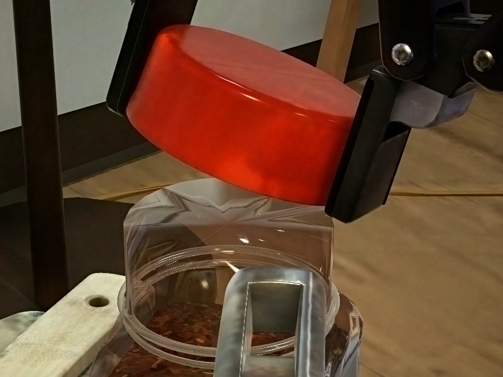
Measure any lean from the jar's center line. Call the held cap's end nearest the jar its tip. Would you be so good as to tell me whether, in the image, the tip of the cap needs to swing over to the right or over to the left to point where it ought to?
It needs to swing 21° over to the right.
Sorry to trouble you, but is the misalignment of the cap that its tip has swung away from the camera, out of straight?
No
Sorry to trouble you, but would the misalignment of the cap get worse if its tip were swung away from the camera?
No
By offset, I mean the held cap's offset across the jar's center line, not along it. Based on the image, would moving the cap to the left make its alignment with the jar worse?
No
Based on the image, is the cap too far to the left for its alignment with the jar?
No
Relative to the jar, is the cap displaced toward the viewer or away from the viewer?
Away from the viewer
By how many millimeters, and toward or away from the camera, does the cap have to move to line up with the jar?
4 mm toward the camera.
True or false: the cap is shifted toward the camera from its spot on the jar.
False
